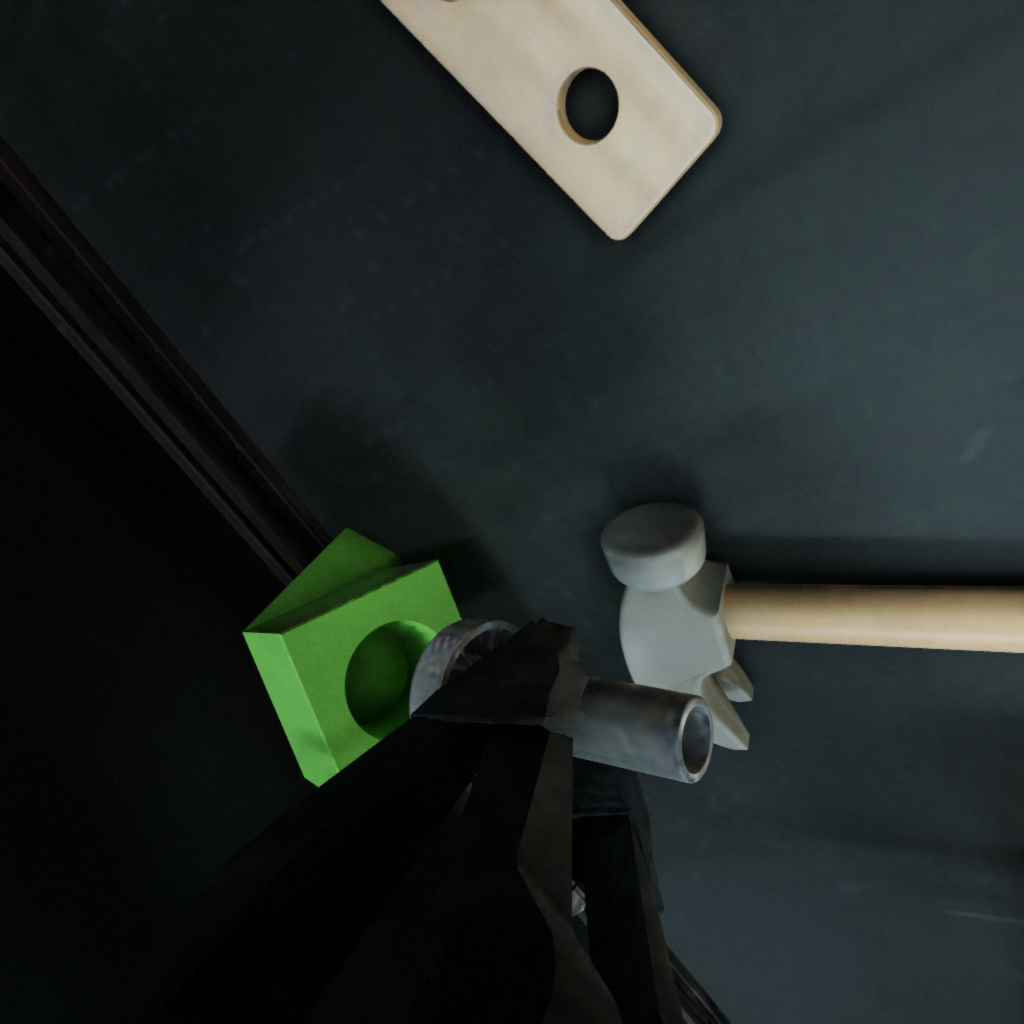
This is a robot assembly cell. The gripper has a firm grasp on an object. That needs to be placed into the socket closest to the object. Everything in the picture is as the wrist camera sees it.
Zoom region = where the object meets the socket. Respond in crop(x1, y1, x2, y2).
crop(180, 390, 750, 960)
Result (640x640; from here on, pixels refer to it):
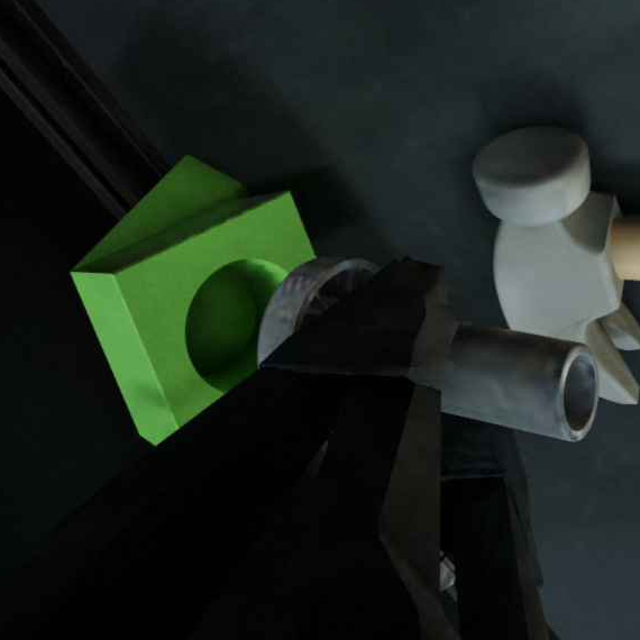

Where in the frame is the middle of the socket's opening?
(249, 325)

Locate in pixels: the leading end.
(315, 336)

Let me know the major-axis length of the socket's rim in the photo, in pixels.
138

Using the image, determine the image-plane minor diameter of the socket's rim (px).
120

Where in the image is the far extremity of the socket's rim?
(306, 335)

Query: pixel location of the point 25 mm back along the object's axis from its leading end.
(415, 357)

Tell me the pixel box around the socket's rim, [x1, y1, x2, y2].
[185, 259, 306, 395]

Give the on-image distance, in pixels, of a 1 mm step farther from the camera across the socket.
3.5

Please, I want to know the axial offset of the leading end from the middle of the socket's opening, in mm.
48.8

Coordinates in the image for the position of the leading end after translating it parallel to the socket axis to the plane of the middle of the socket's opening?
(221, 320)

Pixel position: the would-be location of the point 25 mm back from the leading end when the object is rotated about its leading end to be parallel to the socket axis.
(389, 349)

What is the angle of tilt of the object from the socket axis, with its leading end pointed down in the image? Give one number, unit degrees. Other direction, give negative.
-1

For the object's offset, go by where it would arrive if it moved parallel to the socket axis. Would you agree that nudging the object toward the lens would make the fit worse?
Yes

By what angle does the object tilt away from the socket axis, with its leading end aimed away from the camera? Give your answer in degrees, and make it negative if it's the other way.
-15
